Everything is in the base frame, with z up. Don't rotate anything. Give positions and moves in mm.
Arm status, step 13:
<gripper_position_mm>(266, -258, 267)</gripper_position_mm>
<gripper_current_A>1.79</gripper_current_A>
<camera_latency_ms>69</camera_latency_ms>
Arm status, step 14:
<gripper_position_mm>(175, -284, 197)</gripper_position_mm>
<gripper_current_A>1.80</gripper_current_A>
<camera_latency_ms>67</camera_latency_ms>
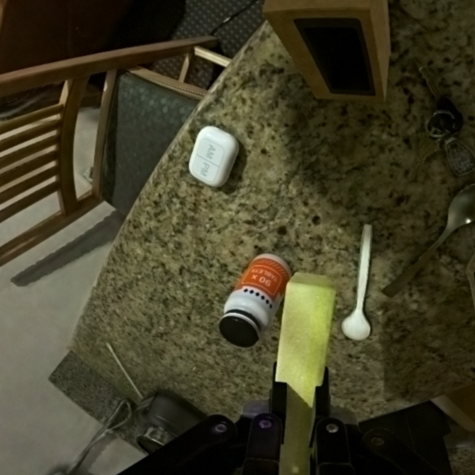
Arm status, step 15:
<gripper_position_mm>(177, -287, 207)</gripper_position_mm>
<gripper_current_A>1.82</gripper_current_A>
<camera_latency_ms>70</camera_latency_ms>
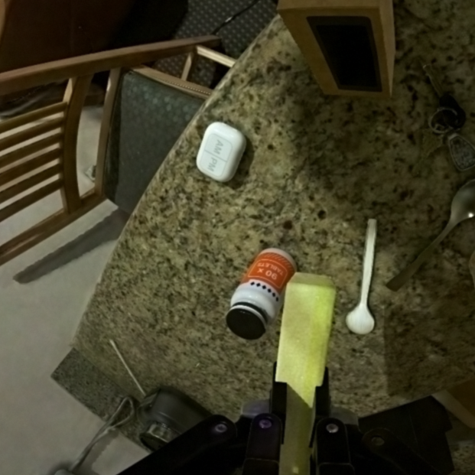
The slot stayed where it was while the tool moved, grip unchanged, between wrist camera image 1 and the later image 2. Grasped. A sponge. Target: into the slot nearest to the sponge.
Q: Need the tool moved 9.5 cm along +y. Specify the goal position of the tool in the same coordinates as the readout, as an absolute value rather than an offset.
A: (177, -192, 207)
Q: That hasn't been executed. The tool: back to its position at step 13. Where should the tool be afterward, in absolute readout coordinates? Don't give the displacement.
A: (266, -258, 267)
